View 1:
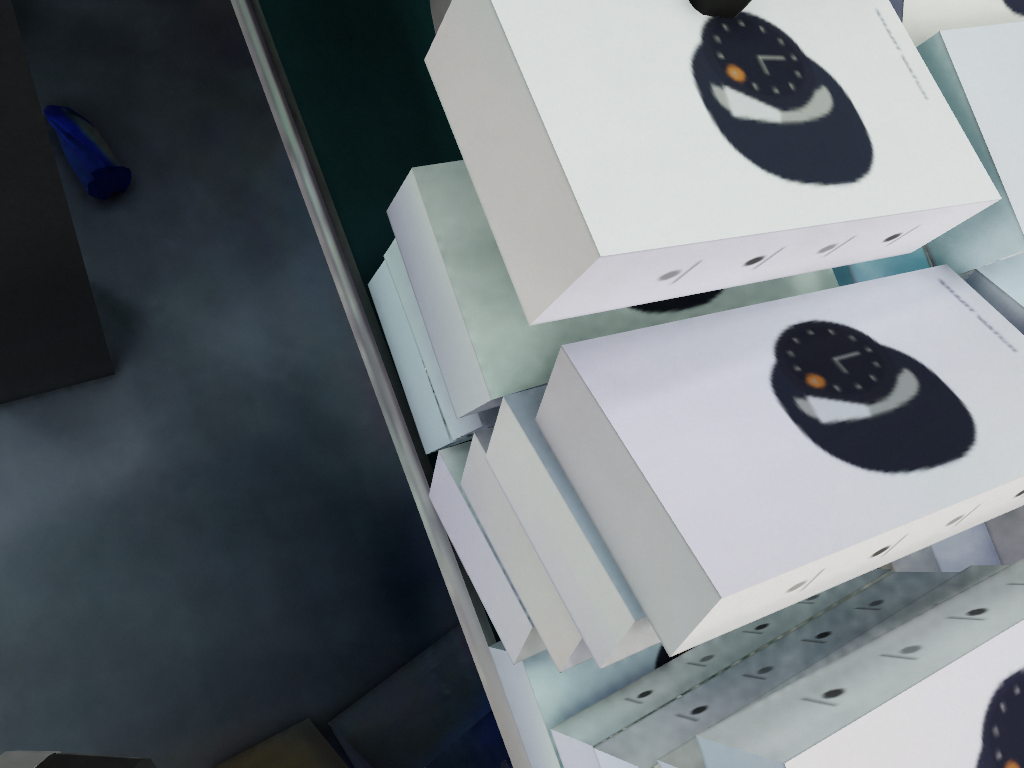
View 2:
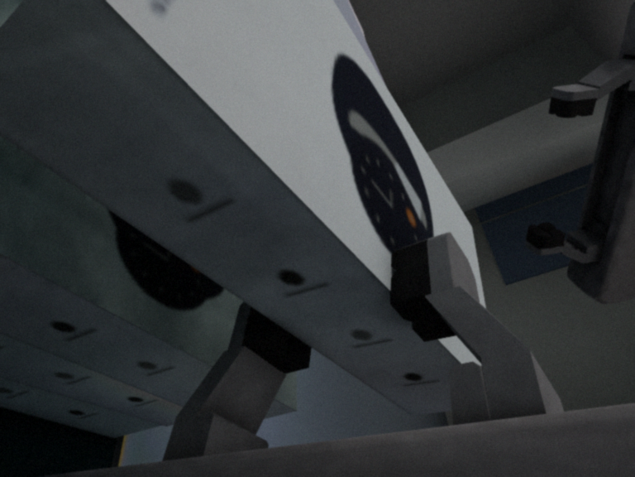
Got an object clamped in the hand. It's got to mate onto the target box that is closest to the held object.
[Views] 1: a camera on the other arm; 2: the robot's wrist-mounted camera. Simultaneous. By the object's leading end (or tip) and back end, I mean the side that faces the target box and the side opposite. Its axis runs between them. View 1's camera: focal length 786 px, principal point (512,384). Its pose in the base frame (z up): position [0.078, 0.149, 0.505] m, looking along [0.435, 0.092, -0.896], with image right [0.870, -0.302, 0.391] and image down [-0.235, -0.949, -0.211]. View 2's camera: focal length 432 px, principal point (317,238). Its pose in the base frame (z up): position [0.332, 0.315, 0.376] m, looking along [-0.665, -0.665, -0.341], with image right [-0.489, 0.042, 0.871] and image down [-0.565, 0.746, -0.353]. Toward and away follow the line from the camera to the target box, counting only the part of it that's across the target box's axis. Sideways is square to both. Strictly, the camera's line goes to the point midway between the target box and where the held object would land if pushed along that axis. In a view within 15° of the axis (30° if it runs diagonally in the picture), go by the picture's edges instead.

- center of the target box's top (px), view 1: (651,237)
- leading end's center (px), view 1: (700,169)
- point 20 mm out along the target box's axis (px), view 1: (683,214)
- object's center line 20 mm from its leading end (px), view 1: (743,128)
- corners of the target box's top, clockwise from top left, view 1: (411,165), (772,112), (842,293), (490,401)
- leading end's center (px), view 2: (296,212)
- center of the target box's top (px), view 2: (176,231)
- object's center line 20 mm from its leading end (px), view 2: (349,190)
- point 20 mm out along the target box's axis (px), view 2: (221,210)
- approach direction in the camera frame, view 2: [-0.87, 0.35, 0.34]
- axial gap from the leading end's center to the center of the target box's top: 43.5 mm
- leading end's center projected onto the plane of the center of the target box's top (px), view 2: (190,258)
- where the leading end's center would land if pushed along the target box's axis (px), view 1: (626,225)
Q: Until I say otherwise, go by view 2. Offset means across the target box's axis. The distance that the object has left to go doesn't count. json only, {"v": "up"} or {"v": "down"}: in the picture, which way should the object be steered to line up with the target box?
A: {"v": "up"}
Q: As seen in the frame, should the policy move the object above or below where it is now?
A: Above
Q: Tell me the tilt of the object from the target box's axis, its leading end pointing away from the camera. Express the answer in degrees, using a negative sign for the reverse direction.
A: 10
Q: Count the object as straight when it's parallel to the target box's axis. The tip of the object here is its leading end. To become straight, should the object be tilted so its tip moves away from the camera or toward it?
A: It should be tilted so its tip moves toward the camera.
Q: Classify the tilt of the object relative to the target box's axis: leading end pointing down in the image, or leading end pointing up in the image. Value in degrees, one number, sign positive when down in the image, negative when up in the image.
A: -1
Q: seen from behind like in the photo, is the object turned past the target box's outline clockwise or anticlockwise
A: clockwise
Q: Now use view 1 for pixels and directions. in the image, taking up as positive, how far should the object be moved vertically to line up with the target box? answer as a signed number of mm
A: -8.7 mm
